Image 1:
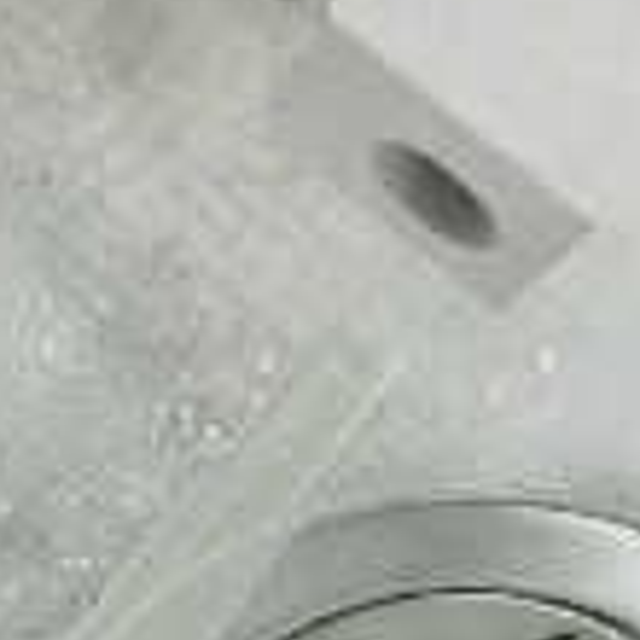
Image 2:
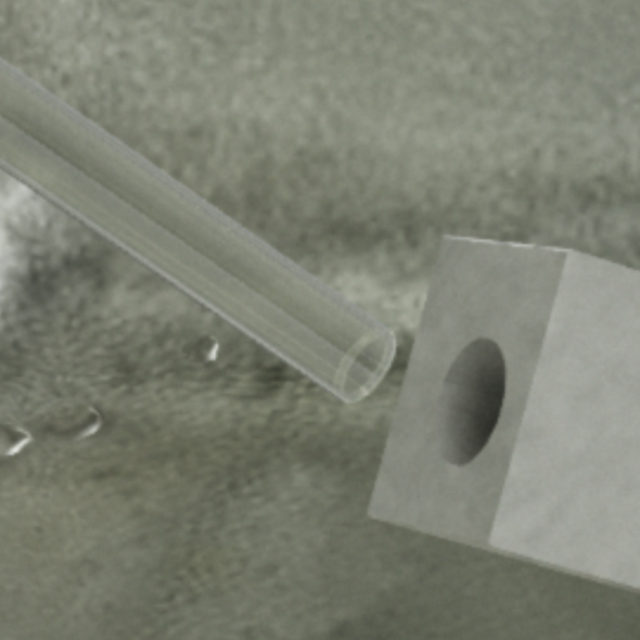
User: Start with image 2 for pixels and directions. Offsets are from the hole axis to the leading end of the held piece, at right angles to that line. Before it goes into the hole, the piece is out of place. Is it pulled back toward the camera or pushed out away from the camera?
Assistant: Pulled back
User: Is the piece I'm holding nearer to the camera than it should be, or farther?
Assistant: It's nearer than it should be.
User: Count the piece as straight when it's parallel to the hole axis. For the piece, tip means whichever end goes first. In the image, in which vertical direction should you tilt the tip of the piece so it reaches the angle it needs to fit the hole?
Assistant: Up
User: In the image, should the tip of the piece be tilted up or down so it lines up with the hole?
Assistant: up
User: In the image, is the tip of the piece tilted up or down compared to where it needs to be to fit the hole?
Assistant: down
